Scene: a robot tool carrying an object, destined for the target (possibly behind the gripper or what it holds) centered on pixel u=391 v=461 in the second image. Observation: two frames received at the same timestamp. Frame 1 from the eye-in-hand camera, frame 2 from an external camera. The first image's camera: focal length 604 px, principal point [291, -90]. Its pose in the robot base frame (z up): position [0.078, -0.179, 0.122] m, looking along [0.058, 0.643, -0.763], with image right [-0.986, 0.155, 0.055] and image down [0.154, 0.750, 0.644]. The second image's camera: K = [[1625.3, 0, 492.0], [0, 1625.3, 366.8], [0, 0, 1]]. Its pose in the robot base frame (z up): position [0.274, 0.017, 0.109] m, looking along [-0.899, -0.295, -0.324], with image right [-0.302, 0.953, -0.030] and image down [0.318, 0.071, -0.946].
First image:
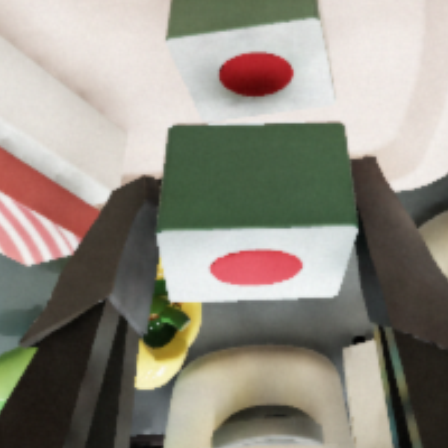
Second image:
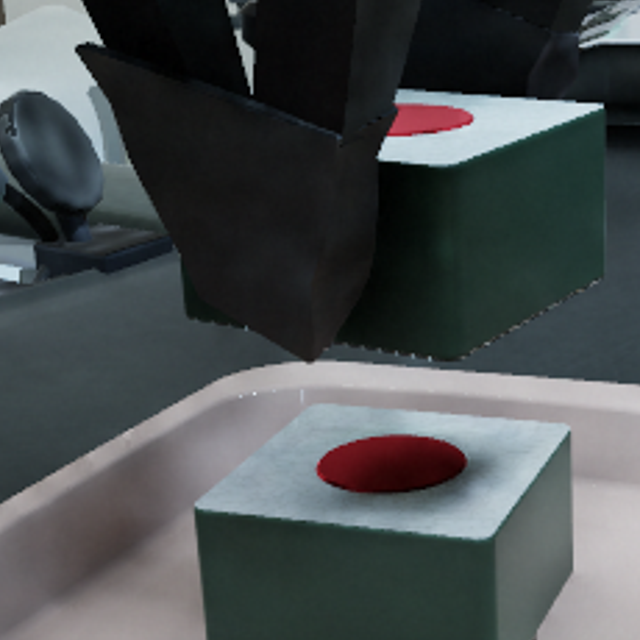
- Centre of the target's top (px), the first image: [256, 76]
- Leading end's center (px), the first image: [255, 164]
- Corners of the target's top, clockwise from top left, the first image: [161, 40], [320, 17], [337, 106], [202, 125]
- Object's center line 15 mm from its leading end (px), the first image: [256, 235]
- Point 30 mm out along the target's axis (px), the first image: [257, 197]
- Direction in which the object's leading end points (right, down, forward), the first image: [-0.05, -0.65, 0.76]
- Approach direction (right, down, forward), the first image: [-0.06, -0.64, 0.76]
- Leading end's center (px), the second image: [401, 298]
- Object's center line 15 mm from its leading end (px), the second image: [395, 173]
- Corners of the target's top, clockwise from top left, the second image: [184, 505], [312, 399], [576, 421], [490, 538]
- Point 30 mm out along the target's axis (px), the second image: [378, 224]
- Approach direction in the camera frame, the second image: [0.03, 0.95, 0.32]
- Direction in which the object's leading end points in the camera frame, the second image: [0.03, 0.94, 0.33]
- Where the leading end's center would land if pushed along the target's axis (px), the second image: [409, 465]
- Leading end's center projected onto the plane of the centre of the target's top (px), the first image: [254, 83]

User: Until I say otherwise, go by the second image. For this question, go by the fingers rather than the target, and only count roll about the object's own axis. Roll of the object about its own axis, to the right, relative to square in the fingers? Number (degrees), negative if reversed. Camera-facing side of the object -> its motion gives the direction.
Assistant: -7

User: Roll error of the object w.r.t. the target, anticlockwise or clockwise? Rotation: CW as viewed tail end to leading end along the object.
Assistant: Clockwise

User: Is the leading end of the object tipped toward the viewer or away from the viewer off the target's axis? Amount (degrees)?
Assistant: 0°

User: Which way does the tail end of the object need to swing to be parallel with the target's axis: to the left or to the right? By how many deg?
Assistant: 0°

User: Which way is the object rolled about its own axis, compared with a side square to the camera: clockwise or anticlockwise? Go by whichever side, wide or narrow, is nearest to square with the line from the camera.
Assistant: Clockwise

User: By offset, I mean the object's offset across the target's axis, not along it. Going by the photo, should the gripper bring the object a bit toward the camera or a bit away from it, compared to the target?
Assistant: A bit away from the camera, 1.9 mm.
